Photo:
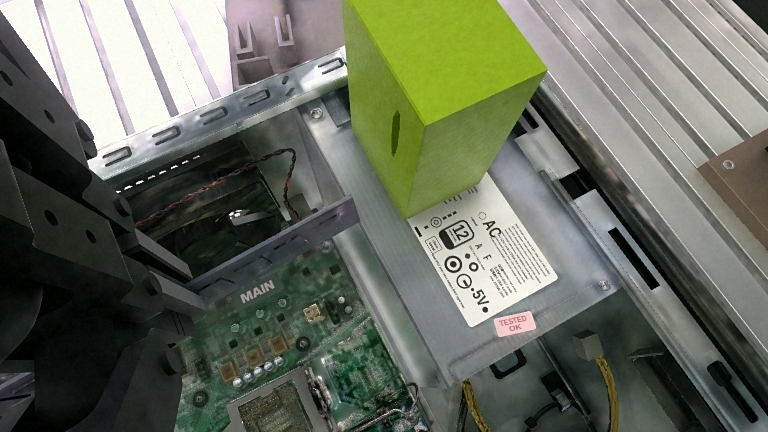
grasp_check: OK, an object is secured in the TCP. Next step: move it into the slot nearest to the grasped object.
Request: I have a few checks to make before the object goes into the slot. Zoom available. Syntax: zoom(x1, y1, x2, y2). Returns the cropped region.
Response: zoom(100, 32, 500, 432)
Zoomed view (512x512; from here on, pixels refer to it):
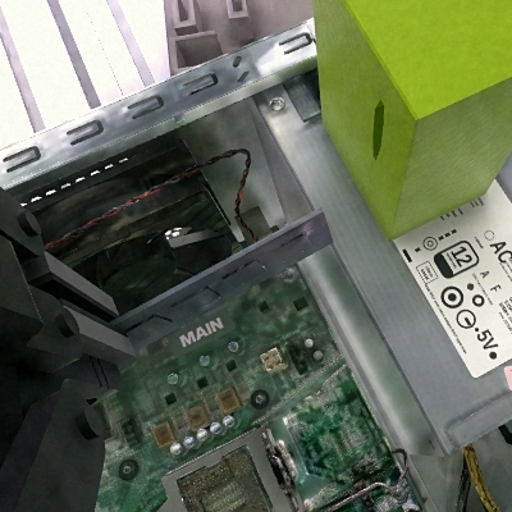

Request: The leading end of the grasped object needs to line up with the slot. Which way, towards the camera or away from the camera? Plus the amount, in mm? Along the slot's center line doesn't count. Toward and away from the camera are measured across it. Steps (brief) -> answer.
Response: Leading end at (327, 226), slot at (377, 132)
Gap along the axis ≈ 20.6 mm
Pushed straight in, it lands at (397, 193)
Its miss has a component of 7.3 px away from the camera
Scale that way ≈ 1.0 px/mm
Offset = 7.3 / 1.0 = 7.3 mm
Answer: towards, 7.3 mm

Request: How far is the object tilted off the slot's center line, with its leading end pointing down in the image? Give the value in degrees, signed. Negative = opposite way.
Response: -3

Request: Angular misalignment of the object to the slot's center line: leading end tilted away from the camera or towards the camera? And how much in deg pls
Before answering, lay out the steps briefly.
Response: Leading end at (327, 226)
50 mm back along its center line: (153, 321)
If it were straight, that would be at (145, 314)
The difference has a component of 3.0 px away from the camera
At about 0.95 px/mm, that's 3.0 / 0.95 = 3.2 mm
Its tail end leans asin(3.2 / 50) = 4° that way, so its leading end points towards the camera
Answer: towards, 4°
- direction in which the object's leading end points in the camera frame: [0.87, -0.48, 0.10]
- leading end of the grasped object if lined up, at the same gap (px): (303, 166)
